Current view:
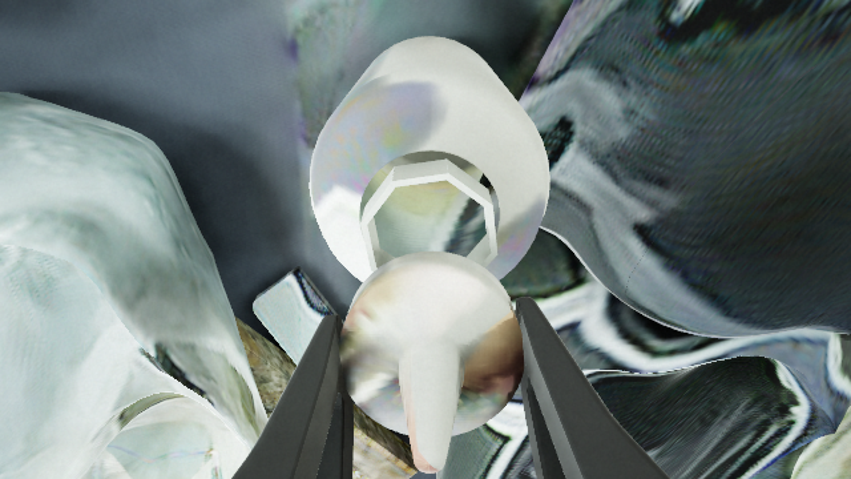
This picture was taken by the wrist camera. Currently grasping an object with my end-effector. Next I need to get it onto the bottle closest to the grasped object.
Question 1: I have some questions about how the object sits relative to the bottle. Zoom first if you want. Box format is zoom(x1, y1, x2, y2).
zoom(310, 39, 750, 479)
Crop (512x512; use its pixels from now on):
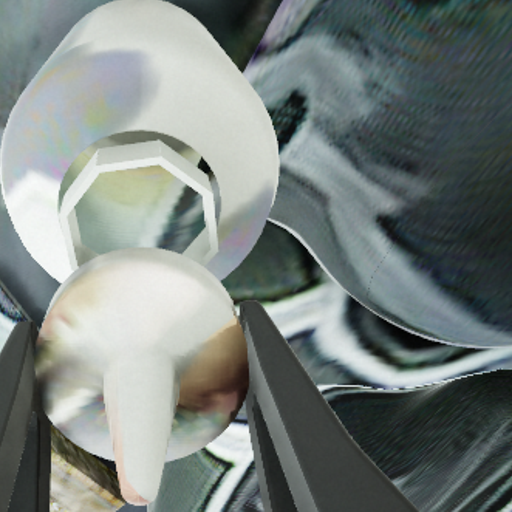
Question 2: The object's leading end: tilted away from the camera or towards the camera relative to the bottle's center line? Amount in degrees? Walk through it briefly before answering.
Leading end at (141, 337)
30 mm back along its center line: (140, 436)
If it were straight, that would be at (144, 460)
The difference has a component of 22.3 px towards the camera
At about 5.14 px/mm, that's 22.3 / 5.14 = 4.3 mm
Its back end leans asin(4.3 / 30) = 8° that way, so its leading end points away from the camera
Answer: 8 degrees away
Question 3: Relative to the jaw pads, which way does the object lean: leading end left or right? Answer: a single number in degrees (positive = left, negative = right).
-1
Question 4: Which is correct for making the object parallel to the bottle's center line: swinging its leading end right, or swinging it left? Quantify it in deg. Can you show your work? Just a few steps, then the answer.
Leading end at (141, 337)
30 mm back along its center line: (140, 436)
If it were straight, that would be at (144, 460)
The difference has a component of 3.6 px left
At about 6.94 px/mm, that's 3.6 / 6.94 = 0.5 mm
Its back end leans asin(0.5 / 30) = 1° that way, so its leading end points right
Answer: 1 degree left
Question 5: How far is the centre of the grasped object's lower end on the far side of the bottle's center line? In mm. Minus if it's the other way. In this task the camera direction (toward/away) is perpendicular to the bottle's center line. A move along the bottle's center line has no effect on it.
17.1
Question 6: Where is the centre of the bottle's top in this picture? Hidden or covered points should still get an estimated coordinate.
(140, 233)
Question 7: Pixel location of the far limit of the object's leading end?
(143, 421)
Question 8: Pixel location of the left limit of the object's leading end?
(44, 338)
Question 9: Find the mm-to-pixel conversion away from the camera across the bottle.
4.7
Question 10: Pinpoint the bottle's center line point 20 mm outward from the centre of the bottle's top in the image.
(141, 287)
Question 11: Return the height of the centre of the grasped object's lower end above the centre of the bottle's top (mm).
10.2
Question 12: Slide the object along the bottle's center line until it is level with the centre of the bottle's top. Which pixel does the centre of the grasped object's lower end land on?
(141, 308)
